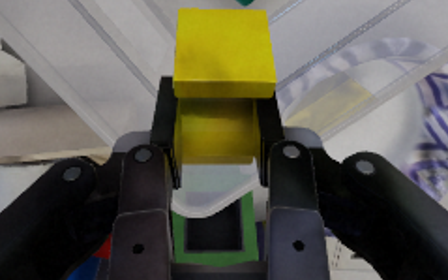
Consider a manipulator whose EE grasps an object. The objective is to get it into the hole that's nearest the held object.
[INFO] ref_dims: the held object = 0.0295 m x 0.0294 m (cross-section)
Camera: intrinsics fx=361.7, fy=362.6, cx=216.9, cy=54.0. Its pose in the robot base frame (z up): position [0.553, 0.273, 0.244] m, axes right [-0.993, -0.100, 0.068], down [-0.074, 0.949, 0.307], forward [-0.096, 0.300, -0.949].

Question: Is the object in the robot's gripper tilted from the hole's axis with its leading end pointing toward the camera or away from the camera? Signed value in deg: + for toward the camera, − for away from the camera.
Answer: -4

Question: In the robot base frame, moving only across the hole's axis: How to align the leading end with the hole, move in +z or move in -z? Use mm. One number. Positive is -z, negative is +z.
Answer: -9

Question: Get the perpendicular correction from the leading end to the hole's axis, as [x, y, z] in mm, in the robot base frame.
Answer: [-3.2, 4.5, 8.6]

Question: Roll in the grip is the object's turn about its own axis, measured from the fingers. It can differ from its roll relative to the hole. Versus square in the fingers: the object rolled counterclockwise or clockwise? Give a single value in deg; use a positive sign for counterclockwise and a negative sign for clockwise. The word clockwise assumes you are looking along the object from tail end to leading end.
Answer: 0

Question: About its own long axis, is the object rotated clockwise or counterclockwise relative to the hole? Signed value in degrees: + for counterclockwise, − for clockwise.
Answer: 0

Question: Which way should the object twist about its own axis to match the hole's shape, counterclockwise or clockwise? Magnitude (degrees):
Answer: 0°

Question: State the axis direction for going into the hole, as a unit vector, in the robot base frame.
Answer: [-0.06, 0.87, -0.48]

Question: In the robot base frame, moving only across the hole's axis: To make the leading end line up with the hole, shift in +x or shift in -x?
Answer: -x

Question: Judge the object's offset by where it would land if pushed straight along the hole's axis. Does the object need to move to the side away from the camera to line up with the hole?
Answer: No

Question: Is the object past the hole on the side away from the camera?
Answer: Yes

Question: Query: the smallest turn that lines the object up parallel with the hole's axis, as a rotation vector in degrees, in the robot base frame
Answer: [4, 0, -1]

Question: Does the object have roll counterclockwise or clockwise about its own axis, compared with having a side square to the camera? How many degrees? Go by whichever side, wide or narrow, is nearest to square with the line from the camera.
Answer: counterclockwise, 6°

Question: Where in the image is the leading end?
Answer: (215, 131)

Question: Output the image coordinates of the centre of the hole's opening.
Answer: (213, 220)

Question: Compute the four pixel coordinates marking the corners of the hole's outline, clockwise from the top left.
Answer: (187, 193), (238, 193), (242, 249), (186, 250)

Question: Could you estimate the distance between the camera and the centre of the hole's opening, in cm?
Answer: 22.7 cm

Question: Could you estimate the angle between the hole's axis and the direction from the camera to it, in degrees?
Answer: 19°

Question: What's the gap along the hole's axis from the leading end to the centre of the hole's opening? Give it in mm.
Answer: Can't tell exactly at this size: probably 60 to 84 mm. A closer look would help.

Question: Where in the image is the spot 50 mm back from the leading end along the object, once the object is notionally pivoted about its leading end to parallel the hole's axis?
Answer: (223, 51)

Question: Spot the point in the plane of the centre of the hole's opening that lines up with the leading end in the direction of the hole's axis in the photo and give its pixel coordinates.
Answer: (208, 203)
